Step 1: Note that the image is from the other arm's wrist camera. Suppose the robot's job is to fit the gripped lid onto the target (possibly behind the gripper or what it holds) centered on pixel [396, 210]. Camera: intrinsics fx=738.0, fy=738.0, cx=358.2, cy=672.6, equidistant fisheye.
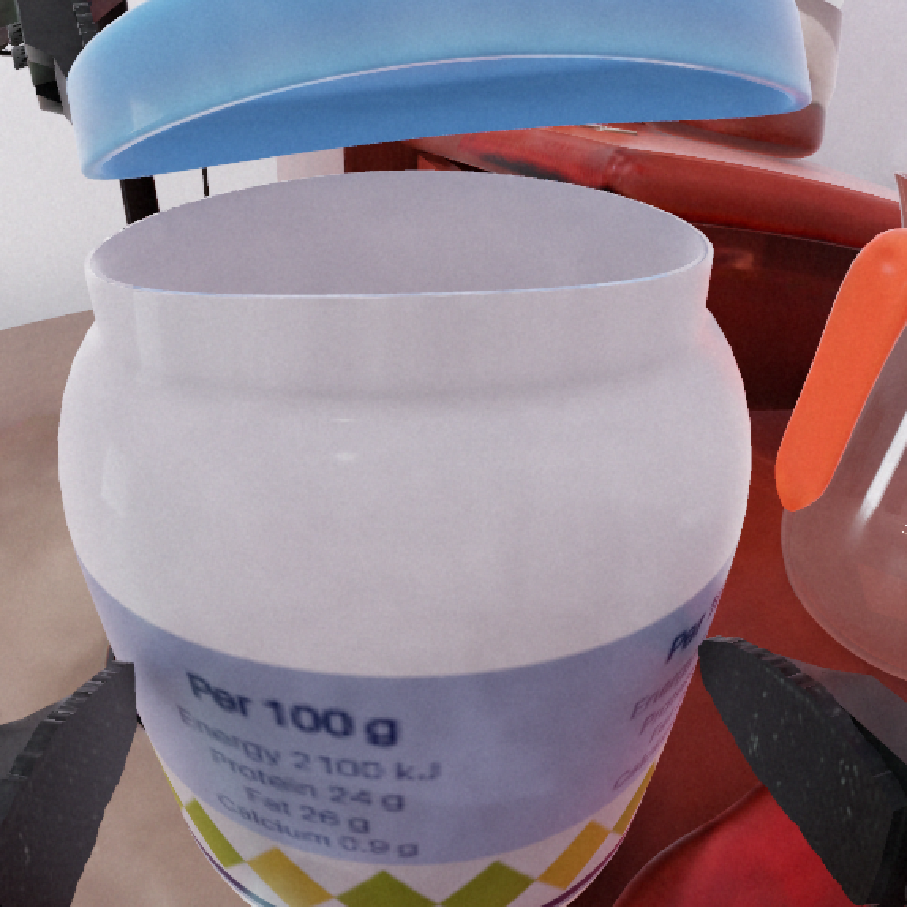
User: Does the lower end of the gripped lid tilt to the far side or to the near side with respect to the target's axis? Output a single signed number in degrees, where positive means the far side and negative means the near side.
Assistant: -9.2
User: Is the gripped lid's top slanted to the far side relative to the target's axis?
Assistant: yes
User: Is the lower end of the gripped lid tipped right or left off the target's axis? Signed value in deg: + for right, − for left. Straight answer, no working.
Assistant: 6.4
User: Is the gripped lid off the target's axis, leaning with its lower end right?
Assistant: yes
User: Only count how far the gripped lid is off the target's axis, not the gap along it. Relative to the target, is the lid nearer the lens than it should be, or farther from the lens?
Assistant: Nearer
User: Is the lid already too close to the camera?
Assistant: Yes
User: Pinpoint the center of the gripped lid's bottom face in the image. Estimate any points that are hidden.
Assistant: (443, 114)
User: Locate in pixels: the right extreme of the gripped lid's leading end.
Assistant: (774, 115)
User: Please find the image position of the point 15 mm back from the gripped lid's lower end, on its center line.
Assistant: (430, 33)
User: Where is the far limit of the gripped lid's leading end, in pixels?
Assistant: (440, 136)
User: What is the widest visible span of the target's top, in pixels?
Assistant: 628 px
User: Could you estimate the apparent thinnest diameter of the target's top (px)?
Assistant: 128 px
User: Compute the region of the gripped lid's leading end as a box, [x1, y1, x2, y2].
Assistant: [81, 53, 809, 180]
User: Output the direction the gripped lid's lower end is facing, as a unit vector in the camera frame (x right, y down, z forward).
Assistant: [0.16, 0.79, 0.59]
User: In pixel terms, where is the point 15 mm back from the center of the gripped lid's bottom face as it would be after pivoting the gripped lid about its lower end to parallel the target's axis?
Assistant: (440, 31)
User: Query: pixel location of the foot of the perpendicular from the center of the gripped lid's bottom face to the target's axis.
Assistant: (392, 113)
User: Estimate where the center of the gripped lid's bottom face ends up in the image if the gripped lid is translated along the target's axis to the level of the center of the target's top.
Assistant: (445, 212)
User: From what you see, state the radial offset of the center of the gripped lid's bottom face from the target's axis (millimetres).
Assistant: 9.0 mm
